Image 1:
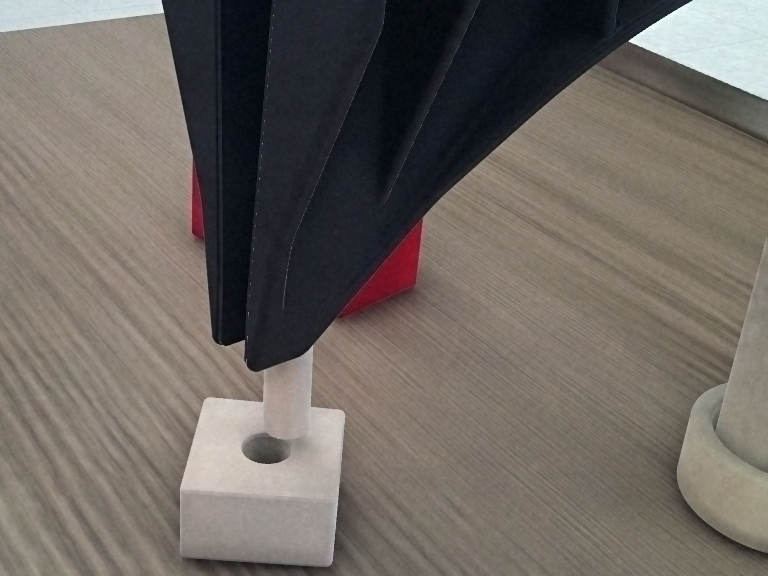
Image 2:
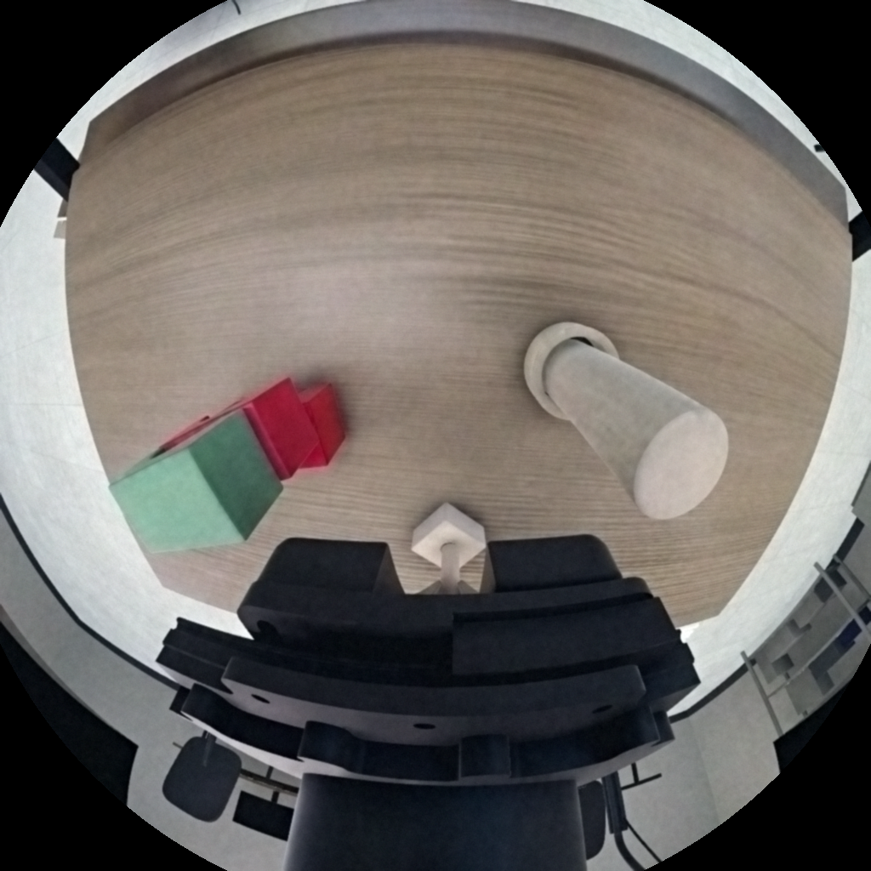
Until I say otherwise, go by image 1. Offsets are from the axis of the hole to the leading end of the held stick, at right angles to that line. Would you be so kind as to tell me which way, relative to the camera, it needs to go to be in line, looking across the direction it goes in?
Toward the camera

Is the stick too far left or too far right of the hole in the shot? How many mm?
Right, 3.5 mm

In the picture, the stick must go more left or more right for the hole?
More left
